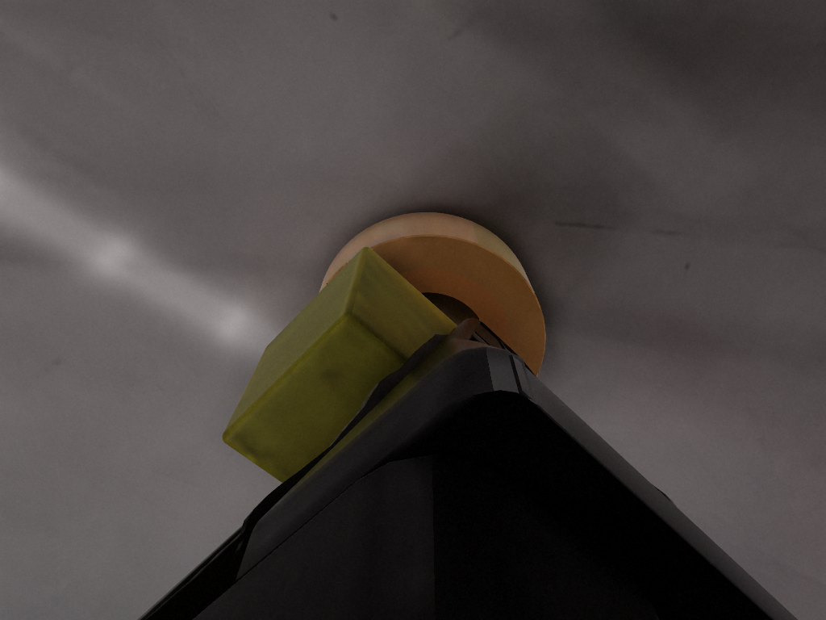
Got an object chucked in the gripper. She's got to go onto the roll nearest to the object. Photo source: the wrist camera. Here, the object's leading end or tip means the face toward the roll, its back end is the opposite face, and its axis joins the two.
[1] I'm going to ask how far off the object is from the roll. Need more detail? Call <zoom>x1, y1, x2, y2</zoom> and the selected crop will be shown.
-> <zoom>190, 130, 680, 620</zoom>
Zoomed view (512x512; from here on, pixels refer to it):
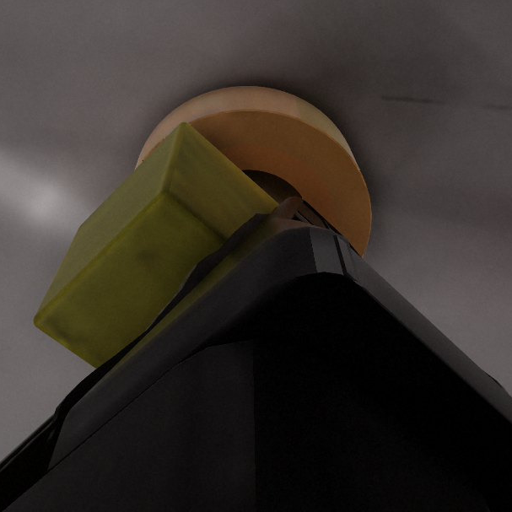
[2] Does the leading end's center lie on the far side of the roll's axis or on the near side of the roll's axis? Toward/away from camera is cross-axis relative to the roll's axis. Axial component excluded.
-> far side
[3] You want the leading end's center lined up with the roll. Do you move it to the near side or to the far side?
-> near side
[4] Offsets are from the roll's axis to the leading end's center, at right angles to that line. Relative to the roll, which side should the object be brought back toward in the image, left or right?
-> Right
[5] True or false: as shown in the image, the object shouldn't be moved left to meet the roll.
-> True
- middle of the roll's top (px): (247, 228)
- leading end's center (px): (244, 270)
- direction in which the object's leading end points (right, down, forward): [0.01, -0.42, 0.91]
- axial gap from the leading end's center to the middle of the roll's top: 11.5 mm
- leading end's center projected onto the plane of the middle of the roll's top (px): (243, 239)
